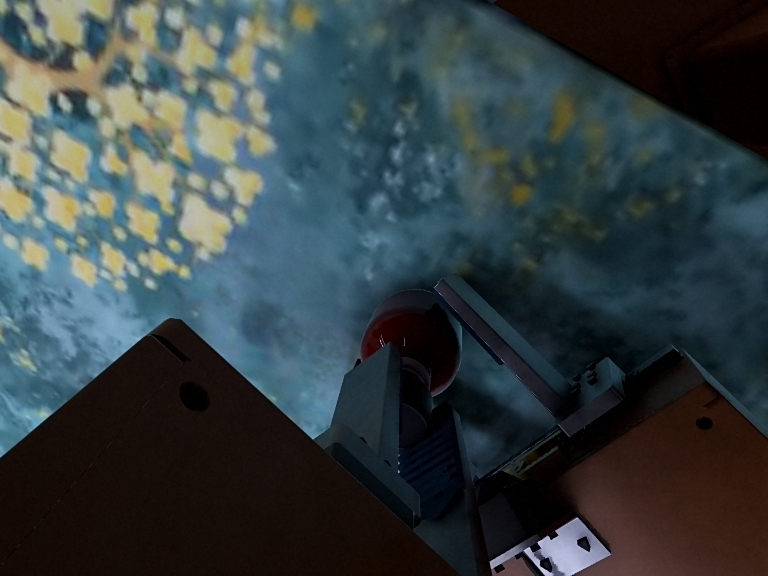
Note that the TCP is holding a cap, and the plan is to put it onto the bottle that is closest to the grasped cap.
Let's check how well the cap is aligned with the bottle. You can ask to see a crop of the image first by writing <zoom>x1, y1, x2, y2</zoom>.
<zoom>360, 350, 460, 450</zoom>
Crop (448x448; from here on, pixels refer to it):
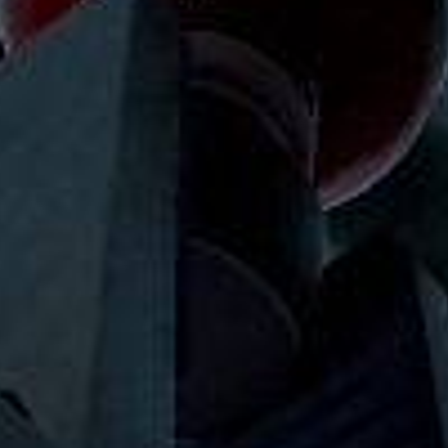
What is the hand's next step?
Swing the cap's rear end 6° nearer to the camera, pivoting on its leading end. Shift the cap 2 mm nearer to the camera. Then slide it straight on.
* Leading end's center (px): (175, 217)
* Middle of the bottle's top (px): (187, 170)
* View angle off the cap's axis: 43°
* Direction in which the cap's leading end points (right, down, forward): [0.16, -0.46, 0.87]
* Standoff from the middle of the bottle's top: 4 mm
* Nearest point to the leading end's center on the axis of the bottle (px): (180, 199)
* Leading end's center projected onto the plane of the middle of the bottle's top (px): (182, 188)
